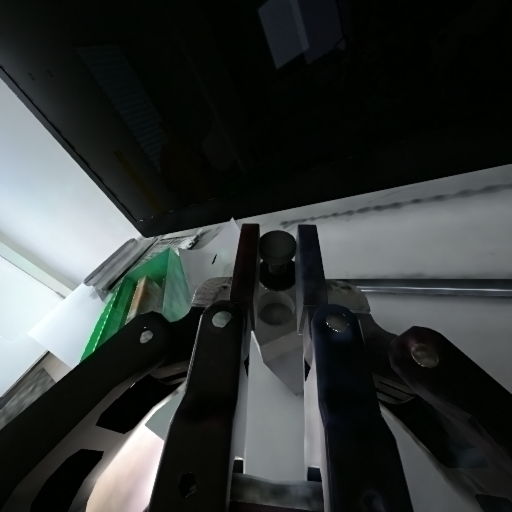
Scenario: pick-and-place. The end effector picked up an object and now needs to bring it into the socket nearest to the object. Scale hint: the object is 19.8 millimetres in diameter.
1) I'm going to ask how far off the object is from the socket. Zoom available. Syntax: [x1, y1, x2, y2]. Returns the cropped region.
[210, 190, 350, 330]
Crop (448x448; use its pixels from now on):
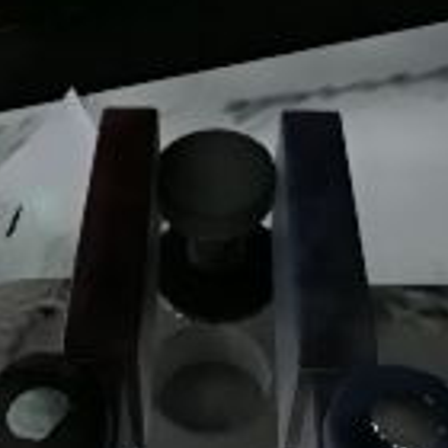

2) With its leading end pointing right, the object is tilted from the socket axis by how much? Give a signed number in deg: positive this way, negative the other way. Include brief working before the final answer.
Leading end at (216, 271)
20 mm back along its center line: (214, 179)
If it were straight, that would be at (211, 179)
The difference has a component of 2.7 px right
At about 7.77 px/mm, that's 2.7 / 7.77 = 0.3 mm
Its rear end leans asin(0.3 / 20) = 1° that way, so its leading end points left
=> -1

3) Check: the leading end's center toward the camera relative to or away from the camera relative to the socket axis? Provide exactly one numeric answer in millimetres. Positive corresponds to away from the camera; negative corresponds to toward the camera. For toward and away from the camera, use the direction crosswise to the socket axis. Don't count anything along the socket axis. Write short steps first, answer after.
Leading end at (216, 271), socket at (208, 374)
Gap along the axis ≈ 26.2 mm
Pushed straight in, it lands at (222, 360)
Its miss has a component of 13.6 px away from the camera
Scale that way ≈ 5.07 px/mm
Offset = 13.6 / 5.07 = 2.7 mm
=> +2.7
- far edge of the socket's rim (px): (204, 322)
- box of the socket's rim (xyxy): [147, 322, 270, 433]
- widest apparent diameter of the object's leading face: 134 px
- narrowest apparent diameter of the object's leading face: 107 px
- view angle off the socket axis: 29°
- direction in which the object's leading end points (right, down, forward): [0.09, 0.66, 0.74]
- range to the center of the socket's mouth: 12.8 cm
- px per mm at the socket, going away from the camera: 5.1
